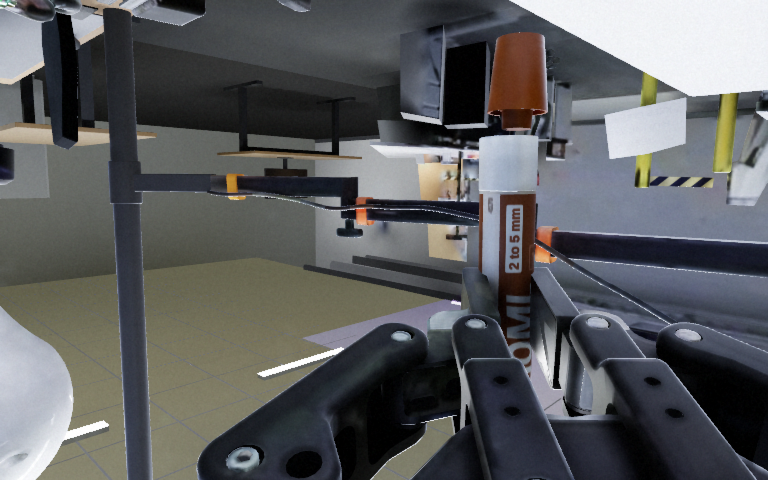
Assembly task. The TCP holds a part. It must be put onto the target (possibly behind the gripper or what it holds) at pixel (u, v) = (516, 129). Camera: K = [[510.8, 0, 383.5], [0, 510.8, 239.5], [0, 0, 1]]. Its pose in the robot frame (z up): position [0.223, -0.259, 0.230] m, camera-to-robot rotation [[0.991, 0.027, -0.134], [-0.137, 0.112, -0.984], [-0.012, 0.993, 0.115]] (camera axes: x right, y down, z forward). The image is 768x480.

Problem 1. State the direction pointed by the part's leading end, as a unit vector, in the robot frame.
[-0.02, 0.01, -1.00]
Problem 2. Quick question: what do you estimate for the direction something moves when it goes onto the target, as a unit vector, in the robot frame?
[0.00, 0.00, -1.00]
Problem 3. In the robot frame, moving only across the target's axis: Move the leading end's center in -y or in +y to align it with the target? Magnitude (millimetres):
5.5 mm -y
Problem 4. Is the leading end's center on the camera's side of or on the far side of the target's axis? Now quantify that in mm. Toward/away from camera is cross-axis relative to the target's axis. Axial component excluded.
Can't tell exactly from this view: somewhere between 11.0 mm to the camera's side and 3.0 mm to the far side. A closer look or another angle would help.
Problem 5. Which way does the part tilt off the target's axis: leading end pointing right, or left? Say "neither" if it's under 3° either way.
neither
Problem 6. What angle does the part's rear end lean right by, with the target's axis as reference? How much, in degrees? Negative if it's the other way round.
1
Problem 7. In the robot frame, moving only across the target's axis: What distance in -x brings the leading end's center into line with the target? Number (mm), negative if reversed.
-2.9
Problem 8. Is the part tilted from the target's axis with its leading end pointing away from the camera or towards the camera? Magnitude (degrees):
0°
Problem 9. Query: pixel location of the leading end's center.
(508,137)
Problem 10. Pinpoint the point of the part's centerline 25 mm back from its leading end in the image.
(506,217)
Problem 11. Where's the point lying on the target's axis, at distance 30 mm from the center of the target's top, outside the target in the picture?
(512,222)
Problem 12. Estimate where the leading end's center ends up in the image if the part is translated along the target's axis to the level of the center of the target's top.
(508,127)
